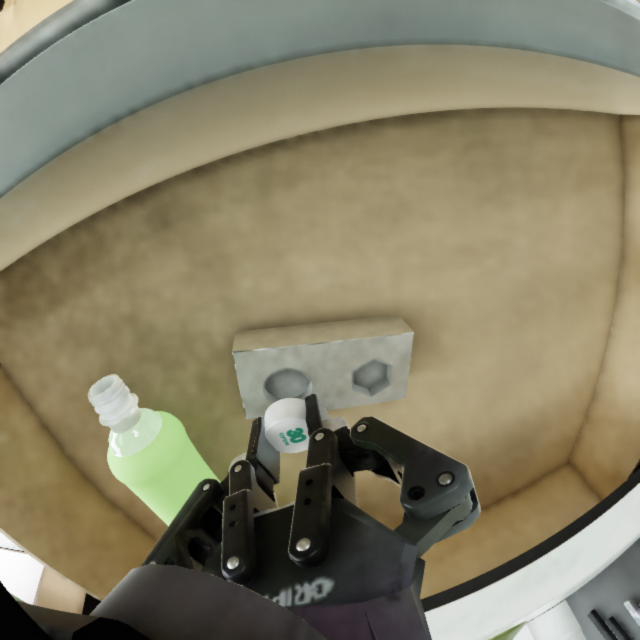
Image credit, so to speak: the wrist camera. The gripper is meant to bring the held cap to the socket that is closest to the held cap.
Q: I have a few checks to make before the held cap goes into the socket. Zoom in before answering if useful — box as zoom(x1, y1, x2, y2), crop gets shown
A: zoom(230, 350, 360, 480)
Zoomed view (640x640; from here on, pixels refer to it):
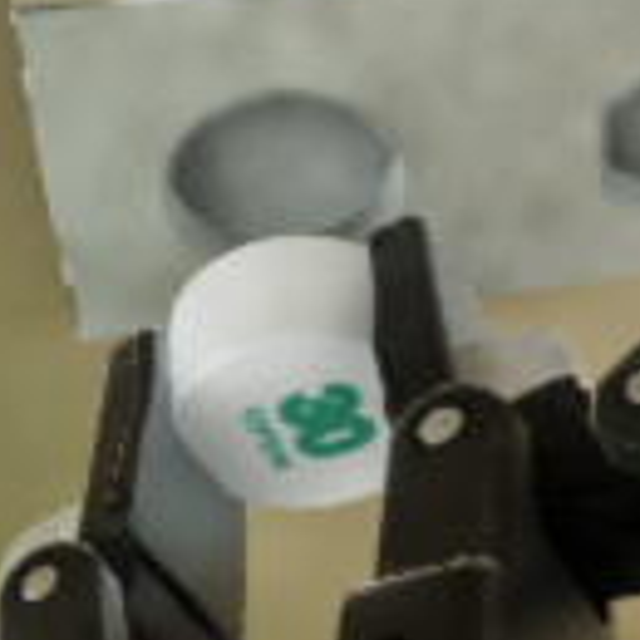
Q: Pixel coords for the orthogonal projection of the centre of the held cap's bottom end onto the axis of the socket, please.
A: (297, 304)
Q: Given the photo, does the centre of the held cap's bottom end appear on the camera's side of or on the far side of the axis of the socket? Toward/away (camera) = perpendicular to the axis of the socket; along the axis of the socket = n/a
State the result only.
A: Far side
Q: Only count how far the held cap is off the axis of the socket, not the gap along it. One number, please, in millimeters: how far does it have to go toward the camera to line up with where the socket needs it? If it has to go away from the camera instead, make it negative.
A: +4.0 mm
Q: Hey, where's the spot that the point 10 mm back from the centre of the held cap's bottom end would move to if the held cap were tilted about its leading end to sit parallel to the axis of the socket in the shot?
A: (304, 387)
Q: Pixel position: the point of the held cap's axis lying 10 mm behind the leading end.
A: (304, 390)
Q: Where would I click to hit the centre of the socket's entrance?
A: (283, 191)
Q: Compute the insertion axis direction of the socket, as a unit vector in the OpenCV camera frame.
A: [-0.15, -0.42, 0.89]
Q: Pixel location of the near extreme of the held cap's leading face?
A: (285, 235)
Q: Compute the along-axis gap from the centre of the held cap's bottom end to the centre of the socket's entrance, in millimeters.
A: 22.3
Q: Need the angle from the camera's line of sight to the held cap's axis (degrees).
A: 44
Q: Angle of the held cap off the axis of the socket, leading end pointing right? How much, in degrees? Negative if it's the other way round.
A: 0
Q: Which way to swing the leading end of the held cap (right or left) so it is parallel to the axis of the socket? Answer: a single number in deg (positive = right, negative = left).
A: 0
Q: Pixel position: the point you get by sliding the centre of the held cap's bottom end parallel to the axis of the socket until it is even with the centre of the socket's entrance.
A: (283, 216)
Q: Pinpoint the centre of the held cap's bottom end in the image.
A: (297, 330)
